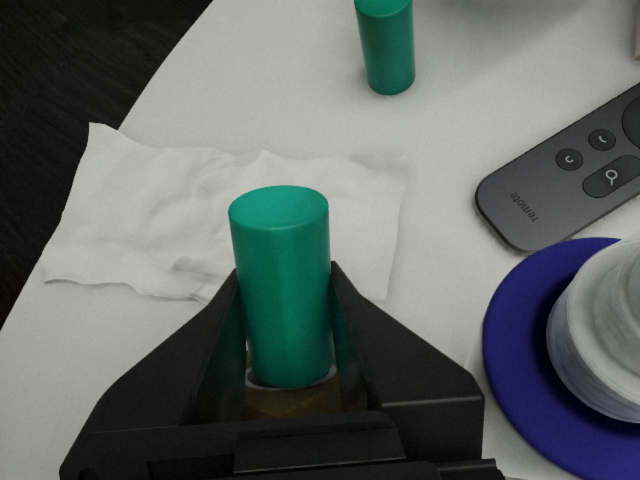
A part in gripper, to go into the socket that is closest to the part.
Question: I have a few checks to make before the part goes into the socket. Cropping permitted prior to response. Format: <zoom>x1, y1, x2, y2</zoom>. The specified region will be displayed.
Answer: <zoom>130, 140, 470, 480</zoom>
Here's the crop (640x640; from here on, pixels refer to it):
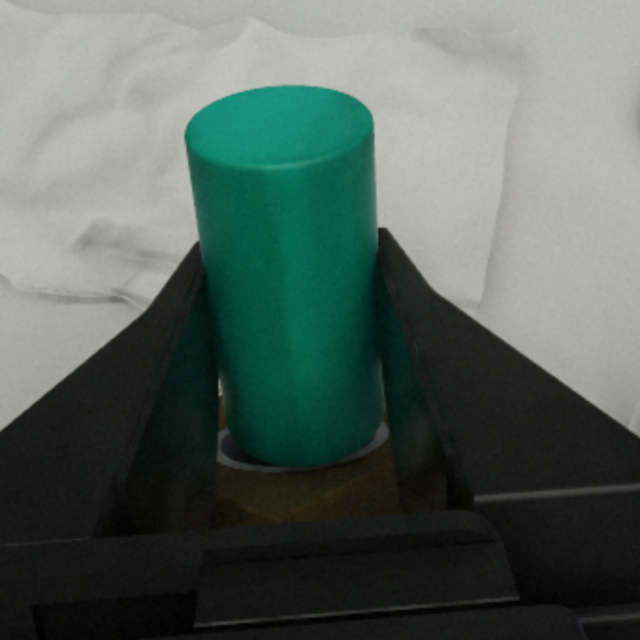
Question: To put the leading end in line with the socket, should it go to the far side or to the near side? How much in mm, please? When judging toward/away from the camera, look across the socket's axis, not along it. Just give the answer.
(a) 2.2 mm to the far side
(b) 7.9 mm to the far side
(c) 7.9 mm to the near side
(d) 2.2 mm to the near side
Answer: b
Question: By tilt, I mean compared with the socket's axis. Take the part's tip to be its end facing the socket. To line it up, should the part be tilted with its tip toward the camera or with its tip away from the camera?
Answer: Tilt it 24° with its tip toward the camera.
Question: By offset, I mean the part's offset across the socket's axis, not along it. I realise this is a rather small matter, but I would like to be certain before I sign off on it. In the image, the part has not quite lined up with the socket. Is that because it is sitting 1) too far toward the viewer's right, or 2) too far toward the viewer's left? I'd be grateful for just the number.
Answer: 1
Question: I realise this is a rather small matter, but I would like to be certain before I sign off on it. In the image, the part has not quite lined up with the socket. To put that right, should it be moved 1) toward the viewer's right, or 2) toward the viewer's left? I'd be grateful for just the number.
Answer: 2
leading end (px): [305, 411]
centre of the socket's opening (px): [298, 437]
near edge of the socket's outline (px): [300, 465]
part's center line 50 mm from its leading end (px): [282, 176]
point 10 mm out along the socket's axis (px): [294, 387]
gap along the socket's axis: 7.5 mm
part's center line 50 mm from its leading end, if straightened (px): [283, 143]
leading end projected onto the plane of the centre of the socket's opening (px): [308, 450]
